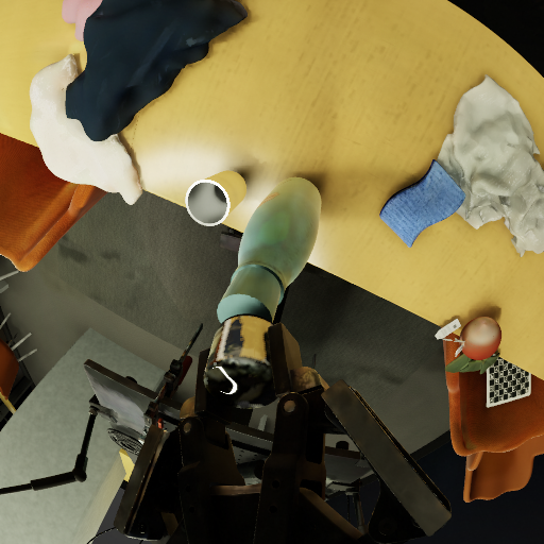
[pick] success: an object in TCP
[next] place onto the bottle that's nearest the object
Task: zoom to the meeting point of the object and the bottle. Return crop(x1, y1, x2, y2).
crop(180, 280, 330, 430)
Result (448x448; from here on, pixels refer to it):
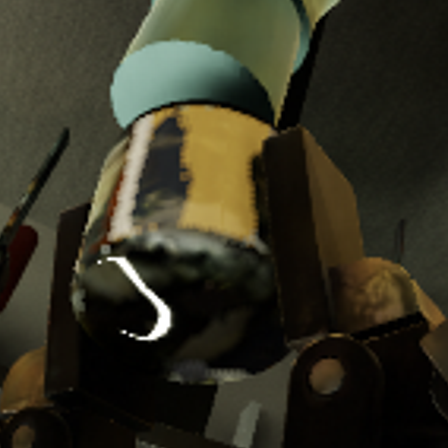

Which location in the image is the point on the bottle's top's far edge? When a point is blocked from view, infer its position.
(170,168)

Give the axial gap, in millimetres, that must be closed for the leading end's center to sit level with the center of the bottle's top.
9 mm

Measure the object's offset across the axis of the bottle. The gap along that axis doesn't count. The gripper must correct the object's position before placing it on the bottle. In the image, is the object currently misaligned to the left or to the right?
To the right

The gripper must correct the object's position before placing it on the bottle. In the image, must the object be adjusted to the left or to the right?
To the left

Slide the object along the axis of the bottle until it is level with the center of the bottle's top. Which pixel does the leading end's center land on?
(217,147)

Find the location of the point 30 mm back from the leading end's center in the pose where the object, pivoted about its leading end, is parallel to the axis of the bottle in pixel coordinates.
(157,303)

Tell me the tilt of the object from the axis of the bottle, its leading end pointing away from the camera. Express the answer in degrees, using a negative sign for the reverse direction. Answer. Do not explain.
+6

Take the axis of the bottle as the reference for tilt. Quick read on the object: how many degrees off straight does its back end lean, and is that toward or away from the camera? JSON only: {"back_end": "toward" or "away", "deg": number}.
{"back_end": "toward", "deg": 6}

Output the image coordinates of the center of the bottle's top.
(191,113)

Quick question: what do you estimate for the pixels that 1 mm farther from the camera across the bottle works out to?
3.9

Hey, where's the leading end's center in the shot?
(205,178)

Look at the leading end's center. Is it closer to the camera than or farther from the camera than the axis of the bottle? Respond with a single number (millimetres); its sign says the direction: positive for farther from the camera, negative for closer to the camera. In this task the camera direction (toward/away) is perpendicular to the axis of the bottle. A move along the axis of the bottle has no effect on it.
+6

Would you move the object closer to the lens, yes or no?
Yes

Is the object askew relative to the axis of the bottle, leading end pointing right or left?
left

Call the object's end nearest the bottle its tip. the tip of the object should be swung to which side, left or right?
right

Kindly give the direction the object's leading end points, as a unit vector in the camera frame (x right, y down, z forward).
[0.00, -0.46, 0.89]
